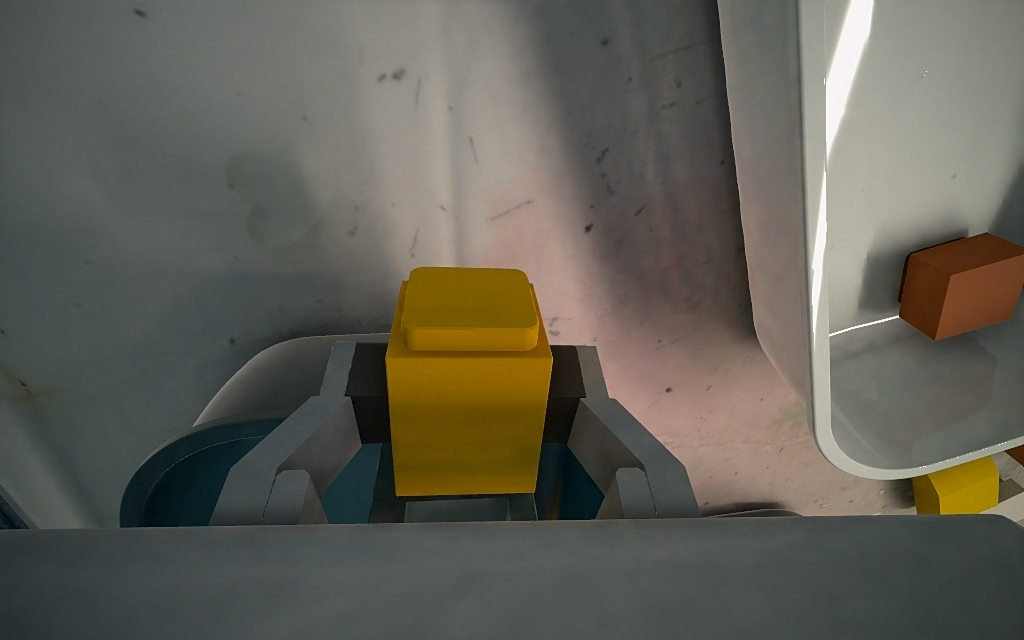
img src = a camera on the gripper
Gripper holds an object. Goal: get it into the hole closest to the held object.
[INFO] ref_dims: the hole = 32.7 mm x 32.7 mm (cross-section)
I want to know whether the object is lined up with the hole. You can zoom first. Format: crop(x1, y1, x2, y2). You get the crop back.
crop(270, 210, 700, 640)
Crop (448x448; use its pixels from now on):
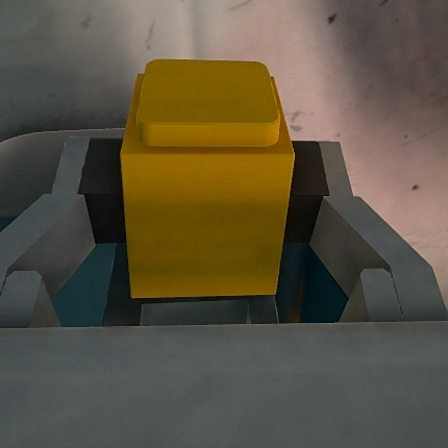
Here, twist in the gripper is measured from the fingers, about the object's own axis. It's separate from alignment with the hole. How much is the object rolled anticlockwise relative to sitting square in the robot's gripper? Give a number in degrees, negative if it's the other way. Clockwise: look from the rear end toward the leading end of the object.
1
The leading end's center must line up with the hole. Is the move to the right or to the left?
left
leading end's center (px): (203, 243)
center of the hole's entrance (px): (196, 349)
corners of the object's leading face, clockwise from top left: (143, 200), (261, 200), (276, 294), (130, 298)
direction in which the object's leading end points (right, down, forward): [-0.07, 0.85, 0.52]
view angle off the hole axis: 34°
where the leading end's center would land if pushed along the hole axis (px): (202, 348)
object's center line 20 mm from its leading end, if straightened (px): (204, 178)
